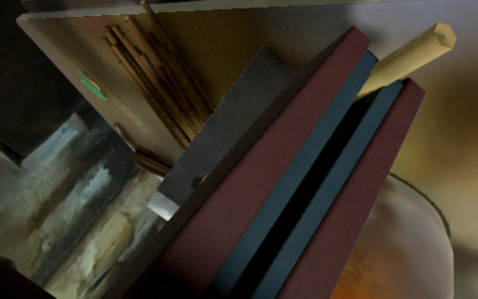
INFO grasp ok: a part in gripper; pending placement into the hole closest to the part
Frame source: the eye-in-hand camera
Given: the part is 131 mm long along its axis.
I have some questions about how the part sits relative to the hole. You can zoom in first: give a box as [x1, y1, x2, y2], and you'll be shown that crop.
[150, 130, 250, 230]
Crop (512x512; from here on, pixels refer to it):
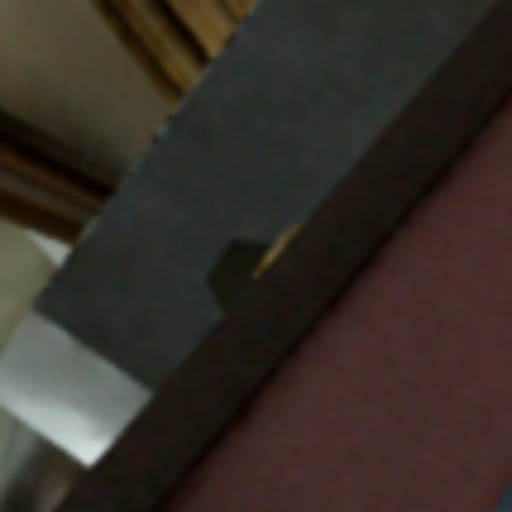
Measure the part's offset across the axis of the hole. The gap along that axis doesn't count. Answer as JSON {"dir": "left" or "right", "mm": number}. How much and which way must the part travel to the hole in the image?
{"dir": "right", "mm": 0.7}
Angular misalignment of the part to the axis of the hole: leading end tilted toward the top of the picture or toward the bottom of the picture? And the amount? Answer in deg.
Hard to tell from this view: somewhere between 80.0° up and 9.0° down. I'd look again from closer, or from another side.
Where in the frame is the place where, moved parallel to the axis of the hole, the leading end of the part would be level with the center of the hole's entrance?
(250, 287)
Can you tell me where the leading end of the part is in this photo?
(262, 276)
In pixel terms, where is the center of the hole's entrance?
(258, 286)
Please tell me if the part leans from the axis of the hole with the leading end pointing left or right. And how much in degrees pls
Unclear from this view: somewhere between 24.0° left and 65.0° right. A closer look or another angle would help.
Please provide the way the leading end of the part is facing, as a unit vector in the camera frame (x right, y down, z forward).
[-0.35, 0.24, 0.91]
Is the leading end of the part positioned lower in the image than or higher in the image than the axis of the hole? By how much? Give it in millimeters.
0.1 mm lower
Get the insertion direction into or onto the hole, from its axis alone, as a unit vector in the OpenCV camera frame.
[-0.29, 0.27, 0.92]
